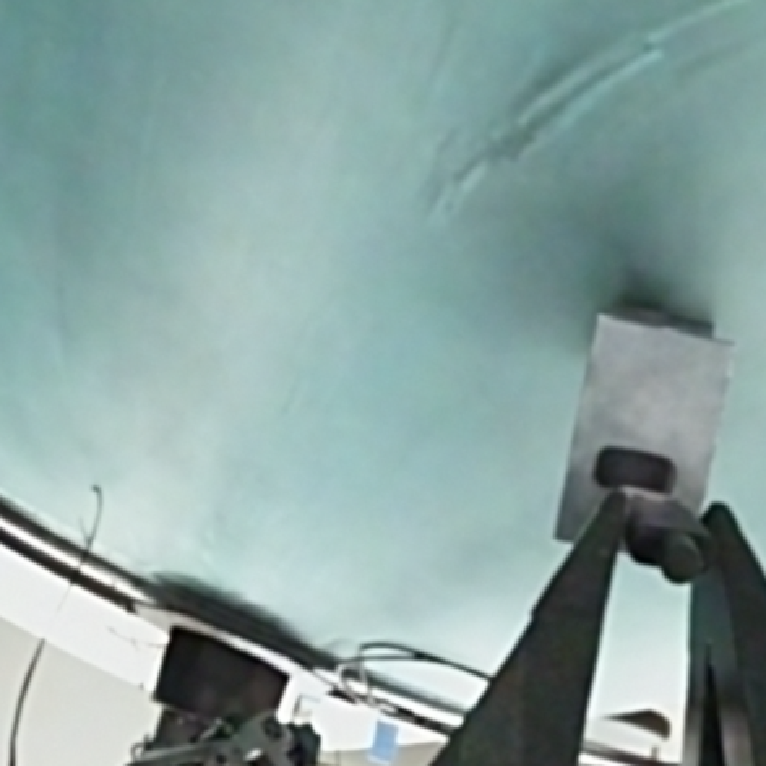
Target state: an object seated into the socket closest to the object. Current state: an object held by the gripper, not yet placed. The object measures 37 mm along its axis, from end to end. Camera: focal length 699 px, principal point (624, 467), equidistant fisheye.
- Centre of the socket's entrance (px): (634, 474)
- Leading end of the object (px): (647, 502)
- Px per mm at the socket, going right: 4.9
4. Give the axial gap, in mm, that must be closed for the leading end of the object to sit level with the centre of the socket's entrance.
Unclear when looking along the axis: roughly 0 to 16 mm. A look from the side would help.
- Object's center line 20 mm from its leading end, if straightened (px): (652, 509)
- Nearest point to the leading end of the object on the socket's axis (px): (634, 474)
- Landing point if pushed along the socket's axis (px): (646, 501)
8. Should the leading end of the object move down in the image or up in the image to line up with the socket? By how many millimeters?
6 mm up
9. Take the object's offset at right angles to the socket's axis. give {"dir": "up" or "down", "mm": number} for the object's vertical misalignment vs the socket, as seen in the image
{"dir": "down", "mm": 6}
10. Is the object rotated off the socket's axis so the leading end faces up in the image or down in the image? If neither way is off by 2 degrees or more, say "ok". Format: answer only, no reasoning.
Up
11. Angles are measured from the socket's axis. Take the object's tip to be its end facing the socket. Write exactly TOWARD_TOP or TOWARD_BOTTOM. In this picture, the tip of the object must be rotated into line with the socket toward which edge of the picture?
TOWARD_BOTTOM
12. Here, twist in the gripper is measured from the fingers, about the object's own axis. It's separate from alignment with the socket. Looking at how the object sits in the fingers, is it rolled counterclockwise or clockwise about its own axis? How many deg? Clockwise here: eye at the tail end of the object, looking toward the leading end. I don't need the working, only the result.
1 degree clockwise
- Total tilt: 13 degrees
